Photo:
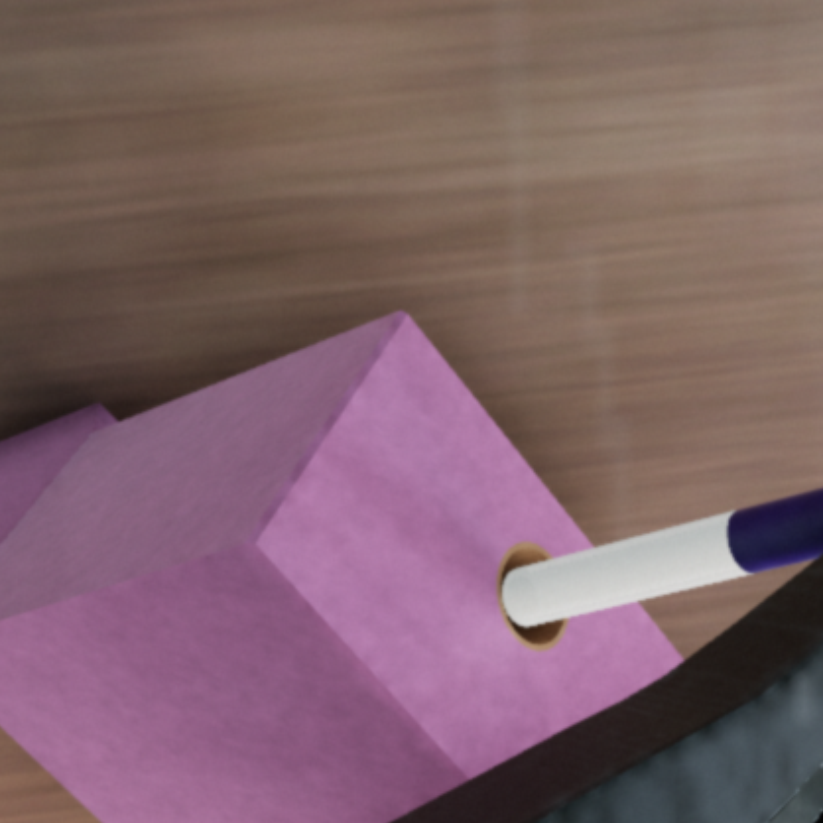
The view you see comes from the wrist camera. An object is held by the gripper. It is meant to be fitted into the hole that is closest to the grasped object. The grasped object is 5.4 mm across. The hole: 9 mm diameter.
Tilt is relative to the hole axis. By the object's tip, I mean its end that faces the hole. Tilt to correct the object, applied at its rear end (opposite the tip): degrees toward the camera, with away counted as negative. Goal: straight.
-3°
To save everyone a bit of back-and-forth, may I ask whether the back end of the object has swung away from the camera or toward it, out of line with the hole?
Toward
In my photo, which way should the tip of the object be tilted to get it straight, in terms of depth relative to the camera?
Toward the camera
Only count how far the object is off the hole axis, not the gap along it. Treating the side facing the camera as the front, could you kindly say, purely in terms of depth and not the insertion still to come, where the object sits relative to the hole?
In front of it
